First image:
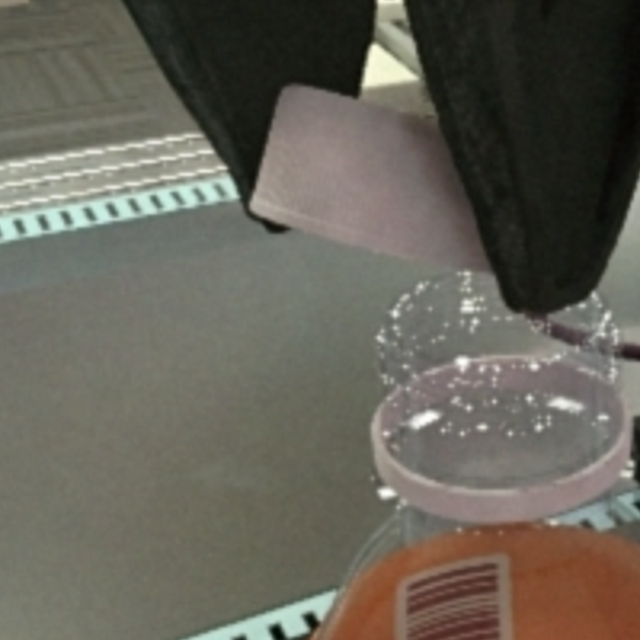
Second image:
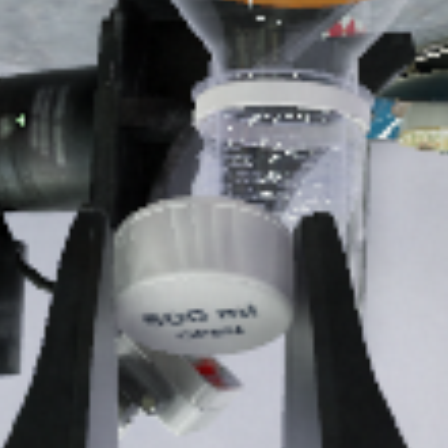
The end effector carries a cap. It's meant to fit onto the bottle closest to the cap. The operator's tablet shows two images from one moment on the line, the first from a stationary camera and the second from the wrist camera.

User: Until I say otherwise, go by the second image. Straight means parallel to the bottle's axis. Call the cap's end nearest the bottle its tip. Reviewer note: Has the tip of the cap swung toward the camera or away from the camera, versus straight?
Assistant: The tip has swung 26° away from the camera.

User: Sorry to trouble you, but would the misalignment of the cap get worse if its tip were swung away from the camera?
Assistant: Yes

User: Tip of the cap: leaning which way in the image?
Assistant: Left

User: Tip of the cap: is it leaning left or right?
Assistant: Left.

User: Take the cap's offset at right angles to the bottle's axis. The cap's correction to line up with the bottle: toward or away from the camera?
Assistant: Toward

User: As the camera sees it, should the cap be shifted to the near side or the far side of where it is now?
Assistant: the near side

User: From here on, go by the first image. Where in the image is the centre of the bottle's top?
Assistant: (498, 316)

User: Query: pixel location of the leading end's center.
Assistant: (390, 241)

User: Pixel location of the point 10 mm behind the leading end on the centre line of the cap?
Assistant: (411, 153)

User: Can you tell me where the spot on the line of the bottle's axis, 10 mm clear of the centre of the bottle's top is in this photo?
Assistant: (494, 233)

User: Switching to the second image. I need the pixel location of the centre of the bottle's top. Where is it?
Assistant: (279, 208)

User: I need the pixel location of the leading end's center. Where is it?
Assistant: (204, 247)

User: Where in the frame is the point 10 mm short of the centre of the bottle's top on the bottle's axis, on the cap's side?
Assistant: (277, 268)

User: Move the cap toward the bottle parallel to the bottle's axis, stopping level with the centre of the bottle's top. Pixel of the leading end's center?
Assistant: (206, 206)

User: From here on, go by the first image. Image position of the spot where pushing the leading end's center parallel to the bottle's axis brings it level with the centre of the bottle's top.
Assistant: (395, 299)

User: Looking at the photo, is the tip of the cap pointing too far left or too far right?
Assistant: It's pointing too far left.

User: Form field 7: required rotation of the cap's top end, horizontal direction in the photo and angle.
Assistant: Left, 17°

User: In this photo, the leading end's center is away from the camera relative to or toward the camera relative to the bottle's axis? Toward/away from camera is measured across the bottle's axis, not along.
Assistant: Away

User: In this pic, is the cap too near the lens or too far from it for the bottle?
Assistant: Too far

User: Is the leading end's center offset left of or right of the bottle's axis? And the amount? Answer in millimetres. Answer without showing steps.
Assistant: Left, 11.0 mm

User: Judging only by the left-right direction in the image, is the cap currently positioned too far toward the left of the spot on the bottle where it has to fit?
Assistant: Yes
